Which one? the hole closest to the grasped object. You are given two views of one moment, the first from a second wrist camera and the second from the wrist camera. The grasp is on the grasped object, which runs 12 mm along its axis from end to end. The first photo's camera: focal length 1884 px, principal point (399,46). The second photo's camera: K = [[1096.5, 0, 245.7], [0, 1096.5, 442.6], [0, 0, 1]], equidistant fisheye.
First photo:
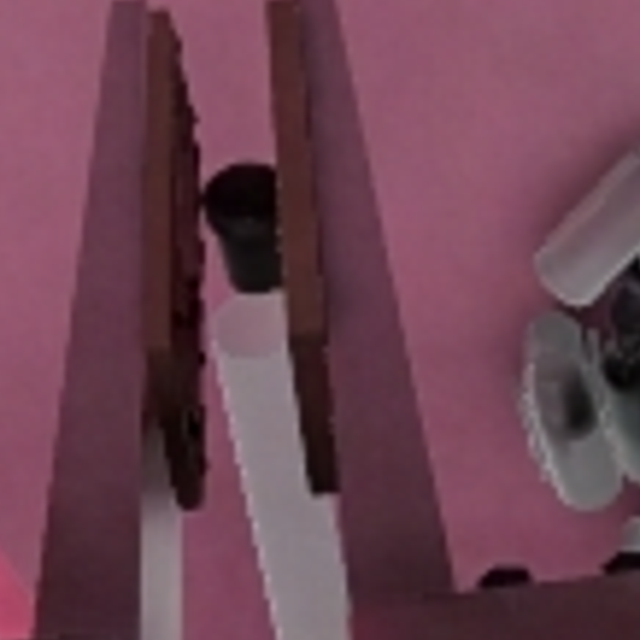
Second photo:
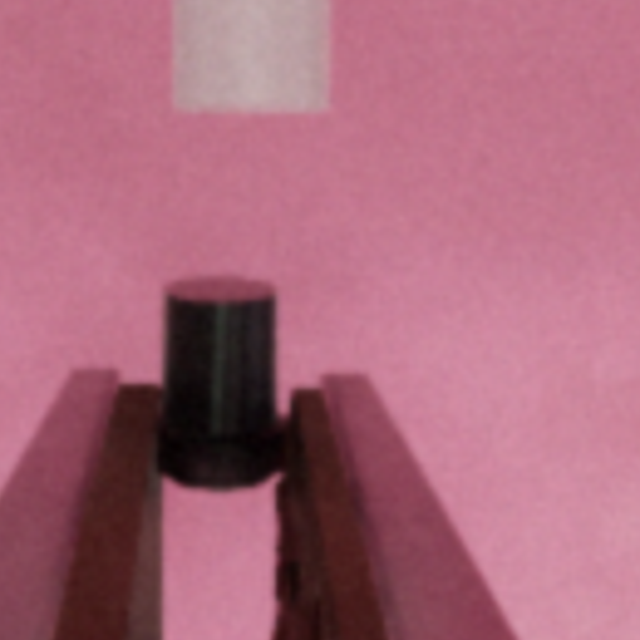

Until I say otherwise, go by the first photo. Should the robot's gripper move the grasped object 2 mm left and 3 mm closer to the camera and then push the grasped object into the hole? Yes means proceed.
No. That move goes the wrong way. Shift the grasped object 2 mm left and 3 mm farther from the camera. Then guide it straight in.
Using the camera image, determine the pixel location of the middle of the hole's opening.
(254,323)
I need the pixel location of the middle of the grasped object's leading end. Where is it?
(259,269)
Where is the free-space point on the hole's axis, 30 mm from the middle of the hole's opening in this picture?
(213,117)
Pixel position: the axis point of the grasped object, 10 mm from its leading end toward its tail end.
(247,200)
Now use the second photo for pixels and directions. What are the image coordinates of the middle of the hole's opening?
(250,108)
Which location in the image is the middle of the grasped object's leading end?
(220,288)
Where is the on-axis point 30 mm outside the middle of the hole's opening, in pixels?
(248,553)
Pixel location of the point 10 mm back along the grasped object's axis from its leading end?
(219,442)
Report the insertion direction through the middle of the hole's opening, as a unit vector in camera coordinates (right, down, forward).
[0.00, -0.93, -0.36]
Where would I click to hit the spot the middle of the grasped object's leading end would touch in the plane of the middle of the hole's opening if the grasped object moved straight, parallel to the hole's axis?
(220,110)
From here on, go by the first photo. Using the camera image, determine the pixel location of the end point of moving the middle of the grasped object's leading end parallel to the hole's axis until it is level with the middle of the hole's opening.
(272,339)
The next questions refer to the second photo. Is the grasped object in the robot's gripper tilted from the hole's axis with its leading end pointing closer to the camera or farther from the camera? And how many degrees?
0°
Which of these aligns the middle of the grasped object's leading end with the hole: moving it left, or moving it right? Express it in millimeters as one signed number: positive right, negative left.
2
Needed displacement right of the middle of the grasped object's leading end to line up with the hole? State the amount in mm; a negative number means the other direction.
2
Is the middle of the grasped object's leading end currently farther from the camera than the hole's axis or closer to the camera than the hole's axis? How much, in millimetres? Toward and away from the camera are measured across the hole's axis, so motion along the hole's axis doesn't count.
2 mm closer
